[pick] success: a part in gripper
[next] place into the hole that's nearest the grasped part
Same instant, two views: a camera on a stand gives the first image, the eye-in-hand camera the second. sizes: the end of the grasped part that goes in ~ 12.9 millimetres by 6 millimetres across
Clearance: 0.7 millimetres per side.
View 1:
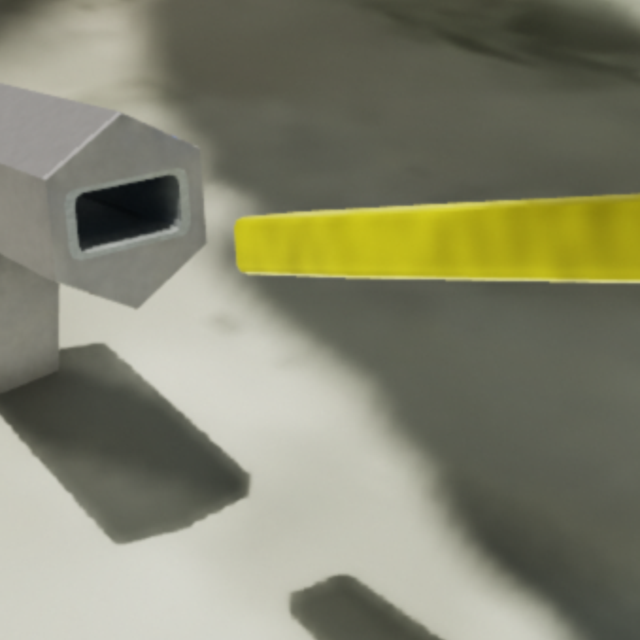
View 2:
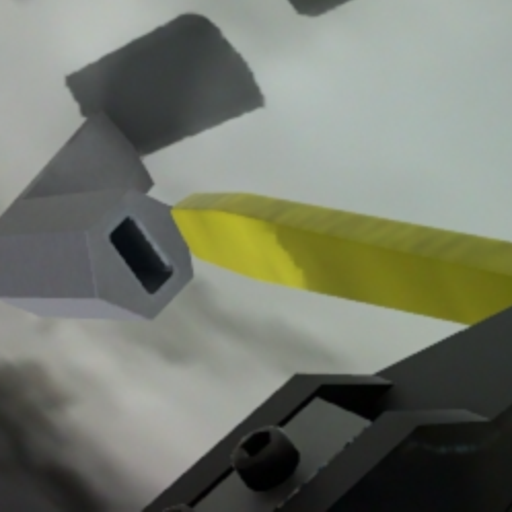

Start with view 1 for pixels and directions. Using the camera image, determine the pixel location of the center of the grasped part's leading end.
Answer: (269, 242)

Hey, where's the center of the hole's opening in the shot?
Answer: (129, 213)

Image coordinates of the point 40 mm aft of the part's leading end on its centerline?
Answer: (550, 237)

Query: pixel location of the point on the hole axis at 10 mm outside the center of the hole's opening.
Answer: (172, 229)

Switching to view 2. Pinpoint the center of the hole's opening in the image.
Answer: (141, 254)

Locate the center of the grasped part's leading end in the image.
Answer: (193, 224)

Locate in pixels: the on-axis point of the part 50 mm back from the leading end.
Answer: (355, 258)

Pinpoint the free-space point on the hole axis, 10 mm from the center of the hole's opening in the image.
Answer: (173, 252)

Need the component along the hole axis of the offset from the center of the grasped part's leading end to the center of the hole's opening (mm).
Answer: 21 mm

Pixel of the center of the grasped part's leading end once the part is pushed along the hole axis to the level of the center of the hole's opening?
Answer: (126, 229)

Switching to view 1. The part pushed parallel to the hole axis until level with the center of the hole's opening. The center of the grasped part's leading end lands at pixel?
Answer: (169, 207)

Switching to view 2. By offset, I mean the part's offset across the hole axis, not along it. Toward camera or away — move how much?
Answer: 3 mm away from the camera.

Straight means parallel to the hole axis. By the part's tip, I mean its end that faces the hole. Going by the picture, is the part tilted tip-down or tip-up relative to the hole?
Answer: tip-up

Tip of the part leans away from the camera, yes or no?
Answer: Yes

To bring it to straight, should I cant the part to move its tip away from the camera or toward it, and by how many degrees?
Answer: Tip toward the camera, 10°

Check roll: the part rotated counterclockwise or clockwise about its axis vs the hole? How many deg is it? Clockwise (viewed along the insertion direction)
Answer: Clockwise, 7 degrees

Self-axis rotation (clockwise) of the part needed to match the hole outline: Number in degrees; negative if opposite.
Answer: -7

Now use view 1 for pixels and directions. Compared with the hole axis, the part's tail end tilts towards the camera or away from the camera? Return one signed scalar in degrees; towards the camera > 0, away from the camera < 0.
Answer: +5

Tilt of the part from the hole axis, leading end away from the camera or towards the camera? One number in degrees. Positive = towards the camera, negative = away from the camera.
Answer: -5
